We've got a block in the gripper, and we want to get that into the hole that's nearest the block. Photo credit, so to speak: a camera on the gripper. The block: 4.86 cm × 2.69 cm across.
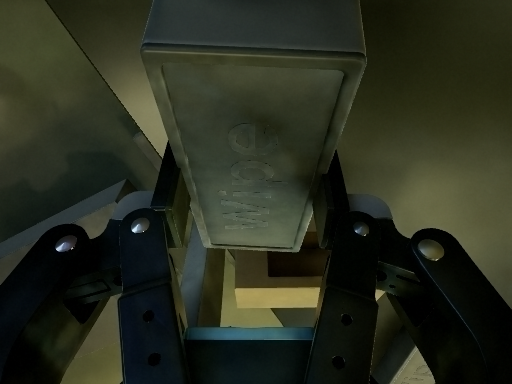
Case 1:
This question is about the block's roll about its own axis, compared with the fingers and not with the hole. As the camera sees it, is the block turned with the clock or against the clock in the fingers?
with
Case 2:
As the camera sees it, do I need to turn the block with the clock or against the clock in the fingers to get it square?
against
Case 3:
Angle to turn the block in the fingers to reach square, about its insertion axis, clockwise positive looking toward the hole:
-3°
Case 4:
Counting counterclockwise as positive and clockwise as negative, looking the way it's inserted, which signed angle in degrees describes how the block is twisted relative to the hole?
-3°
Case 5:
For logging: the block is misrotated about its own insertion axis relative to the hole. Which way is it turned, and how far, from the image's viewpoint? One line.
clockwise 3 degrees
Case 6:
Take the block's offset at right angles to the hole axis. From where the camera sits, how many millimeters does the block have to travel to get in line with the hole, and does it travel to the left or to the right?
33.6 mm, to the right
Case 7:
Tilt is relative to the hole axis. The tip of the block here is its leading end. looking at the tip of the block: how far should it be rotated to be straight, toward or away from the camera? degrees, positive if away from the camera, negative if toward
-4°
